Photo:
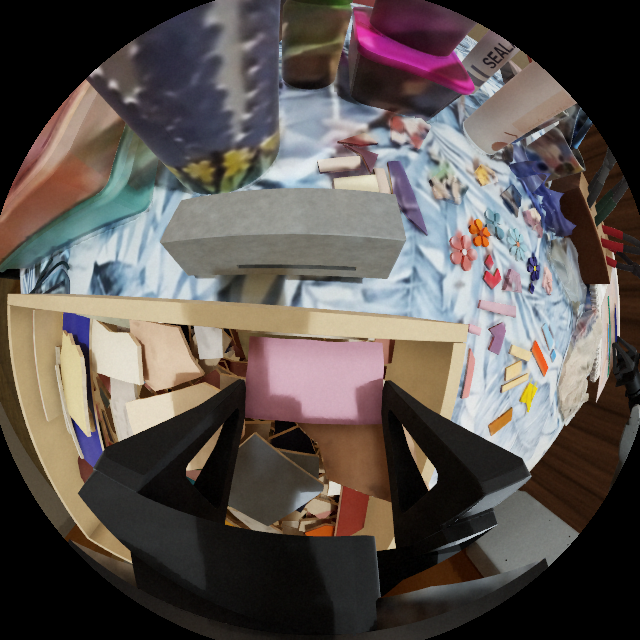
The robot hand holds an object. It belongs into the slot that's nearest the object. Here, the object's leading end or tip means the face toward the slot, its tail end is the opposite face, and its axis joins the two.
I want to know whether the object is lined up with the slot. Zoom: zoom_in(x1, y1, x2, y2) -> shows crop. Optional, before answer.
zoom_in(220, 220, 510, 510)
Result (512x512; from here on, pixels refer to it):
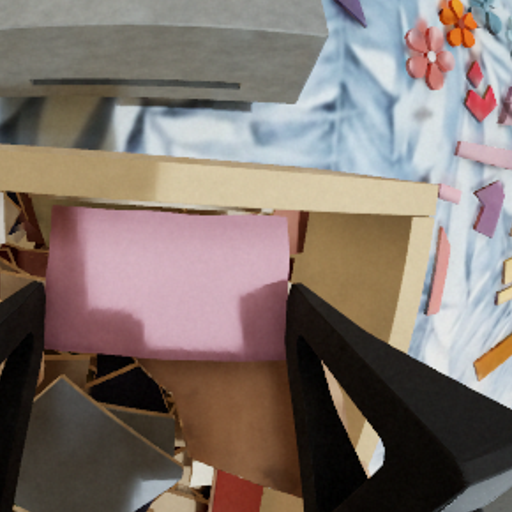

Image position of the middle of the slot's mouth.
(132, 82)

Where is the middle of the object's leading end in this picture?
(169, 211)

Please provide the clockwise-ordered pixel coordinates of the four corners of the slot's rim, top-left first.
(28, 79), (241, 83), (239, 89), (32, 85)

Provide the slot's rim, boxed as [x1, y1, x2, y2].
[28, 79, 241, 89]

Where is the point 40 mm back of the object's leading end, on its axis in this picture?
(163, 350)

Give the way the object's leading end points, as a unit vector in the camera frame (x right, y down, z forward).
[0.04, -0.98, 0.20]

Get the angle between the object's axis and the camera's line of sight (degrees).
83°

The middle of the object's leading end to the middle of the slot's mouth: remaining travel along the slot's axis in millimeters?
42.2 mm

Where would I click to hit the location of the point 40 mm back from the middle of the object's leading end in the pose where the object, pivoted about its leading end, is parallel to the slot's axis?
(162, 353)

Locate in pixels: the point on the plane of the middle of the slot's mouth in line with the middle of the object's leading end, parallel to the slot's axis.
(175, 87)

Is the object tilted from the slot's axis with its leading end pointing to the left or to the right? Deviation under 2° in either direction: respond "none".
none

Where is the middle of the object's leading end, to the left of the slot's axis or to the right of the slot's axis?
right

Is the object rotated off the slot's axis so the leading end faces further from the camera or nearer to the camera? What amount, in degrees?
nearer, 9°

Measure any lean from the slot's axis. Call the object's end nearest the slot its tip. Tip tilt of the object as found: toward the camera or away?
As found, the tip is tilted 9° toward the camera.
